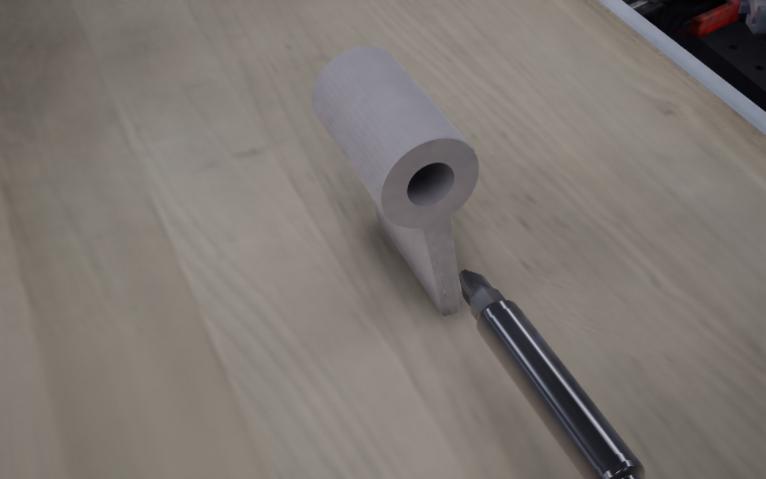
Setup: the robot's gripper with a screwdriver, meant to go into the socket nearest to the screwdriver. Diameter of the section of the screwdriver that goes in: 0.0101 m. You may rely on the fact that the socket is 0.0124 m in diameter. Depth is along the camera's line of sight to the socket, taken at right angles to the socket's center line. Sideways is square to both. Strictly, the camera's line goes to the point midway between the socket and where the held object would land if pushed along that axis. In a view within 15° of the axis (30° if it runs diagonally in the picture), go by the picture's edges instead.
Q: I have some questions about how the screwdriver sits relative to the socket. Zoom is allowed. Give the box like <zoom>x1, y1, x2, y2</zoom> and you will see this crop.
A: <zoom>310, 70, 610, 370</zoom>
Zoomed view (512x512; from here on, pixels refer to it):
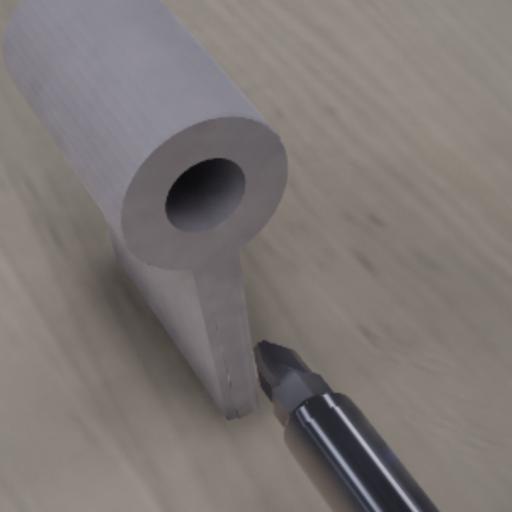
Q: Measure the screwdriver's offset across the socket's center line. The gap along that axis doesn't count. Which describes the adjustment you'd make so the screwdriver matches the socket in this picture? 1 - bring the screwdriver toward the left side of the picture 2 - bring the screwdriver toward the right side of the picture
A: 2
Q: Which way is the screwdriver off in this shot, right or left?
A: It's off to the left.
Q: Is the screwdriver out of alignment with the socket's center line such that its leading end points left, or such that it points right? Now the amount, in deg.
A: 0.3° left
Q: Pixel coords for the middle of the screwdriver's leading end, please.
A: (261, 347)
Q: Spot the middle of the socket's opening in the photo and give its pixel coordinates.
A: (205, 195)
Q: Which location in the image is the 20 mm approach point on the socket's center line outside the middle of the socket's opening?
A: (271, 280)
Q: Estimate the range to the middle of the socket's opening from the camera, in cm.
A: 24.3 cm
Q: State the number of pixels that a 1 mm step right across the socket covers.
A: 7.2
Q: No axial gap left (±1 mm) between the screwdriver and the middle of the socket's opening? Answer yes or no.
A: No
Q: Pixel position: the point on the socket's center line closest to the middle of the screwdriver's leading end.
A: (299, 316)
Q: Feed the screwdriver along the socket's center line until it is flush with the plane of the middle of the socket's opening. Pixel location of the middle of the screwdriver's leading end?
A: (170, 224)
